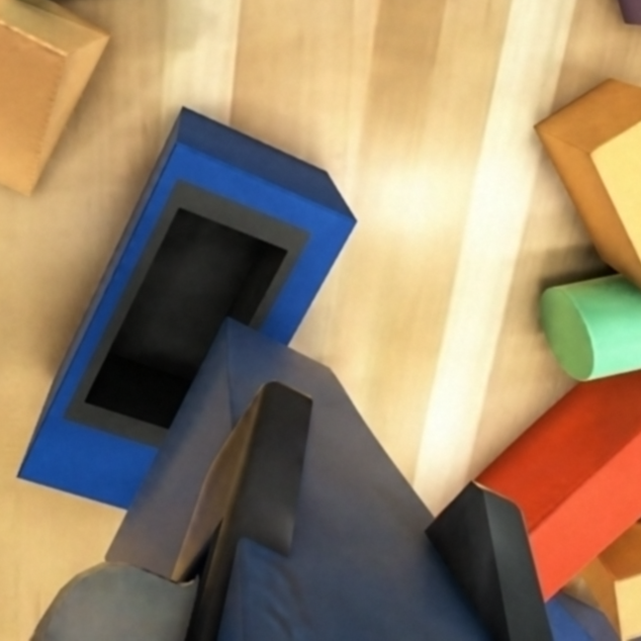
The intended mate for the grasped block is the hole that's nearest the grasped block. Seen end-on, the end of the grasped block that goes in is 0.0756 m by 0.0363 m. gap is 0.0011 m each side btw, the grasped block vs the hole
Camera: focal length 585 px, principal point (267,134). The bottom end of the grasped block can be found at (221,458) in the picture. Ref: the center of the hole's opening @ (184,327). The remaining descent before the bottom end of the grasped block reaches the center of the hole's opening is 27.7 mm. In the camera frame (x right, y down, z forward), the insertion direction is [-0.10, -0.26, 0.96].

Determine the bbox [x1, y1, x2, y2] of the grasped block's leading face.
[104, 313, 330, 614]
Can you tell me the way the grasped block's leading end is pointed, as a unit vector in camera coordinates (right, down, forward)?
[-0.08, 0.16, 0.98]
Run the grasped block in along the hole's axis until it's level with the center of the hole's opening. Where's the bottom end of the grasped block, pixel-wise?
(219,394)
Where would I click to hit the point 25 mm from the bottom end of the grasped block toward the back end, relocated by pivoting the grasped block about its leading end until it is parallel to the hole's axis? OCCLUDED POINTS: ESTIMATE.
(224,535)
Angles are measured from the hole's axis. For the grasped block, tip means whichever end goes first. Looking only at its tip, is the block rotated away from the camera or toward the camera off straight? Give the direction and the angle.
Away from the camera, 24°
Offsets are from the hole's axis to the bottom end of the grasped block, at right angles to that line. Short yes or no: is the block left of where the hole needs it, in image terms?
No
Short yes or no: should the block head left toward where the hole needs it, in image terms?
Yes
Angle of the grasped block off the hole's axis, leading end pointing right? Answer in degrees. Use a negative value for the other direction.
1
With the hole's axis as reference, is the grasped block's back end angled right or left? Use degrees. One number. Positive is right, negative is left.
-1
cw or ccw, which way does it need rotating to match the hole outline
ccw
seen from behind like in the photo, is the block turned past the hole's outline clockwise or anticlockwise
clockwise
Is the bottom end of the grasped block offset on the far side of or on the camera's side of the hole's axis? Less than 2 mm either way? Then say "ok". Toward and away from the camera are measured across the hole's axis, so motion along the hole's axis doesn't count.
far side
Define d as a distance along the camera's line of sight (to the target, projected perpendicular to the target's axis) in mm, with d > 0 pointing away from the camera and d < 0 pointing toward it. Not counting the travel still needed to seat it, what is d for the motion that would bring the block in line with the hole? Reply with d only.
-26.5
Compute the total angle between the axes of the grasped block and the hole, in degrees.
24
